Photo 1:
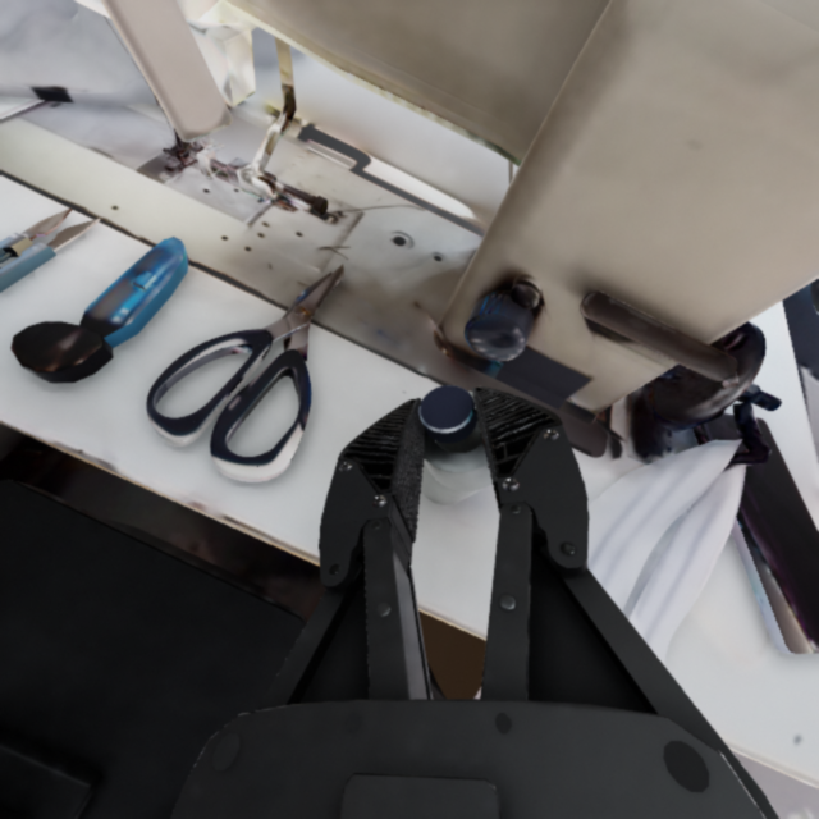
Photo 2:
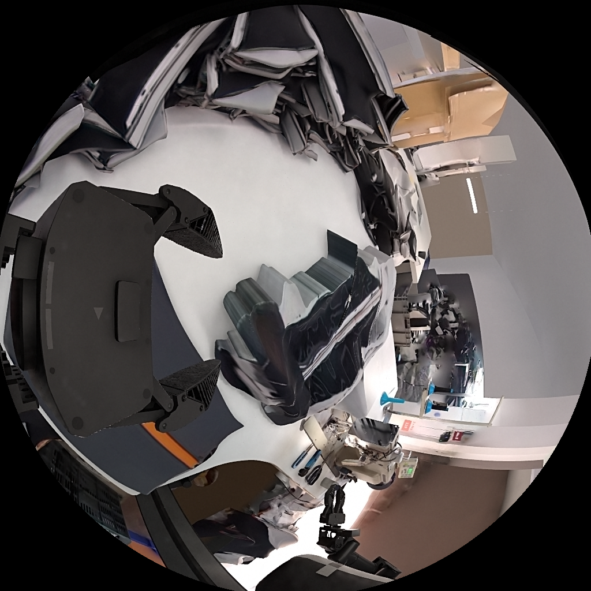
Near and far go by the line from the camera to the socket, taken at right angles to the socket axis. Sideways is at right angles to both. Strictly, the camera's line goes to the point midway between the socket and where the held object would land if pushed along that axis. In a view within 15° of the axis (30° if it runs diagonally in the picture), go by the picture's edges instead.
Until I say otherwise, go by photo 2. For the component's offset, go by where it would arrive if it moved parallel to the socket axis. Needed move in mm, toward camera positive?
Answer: -3.7 mm
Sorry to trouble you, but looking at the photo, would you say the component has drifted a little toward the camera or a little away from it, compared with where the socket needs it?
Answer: toward
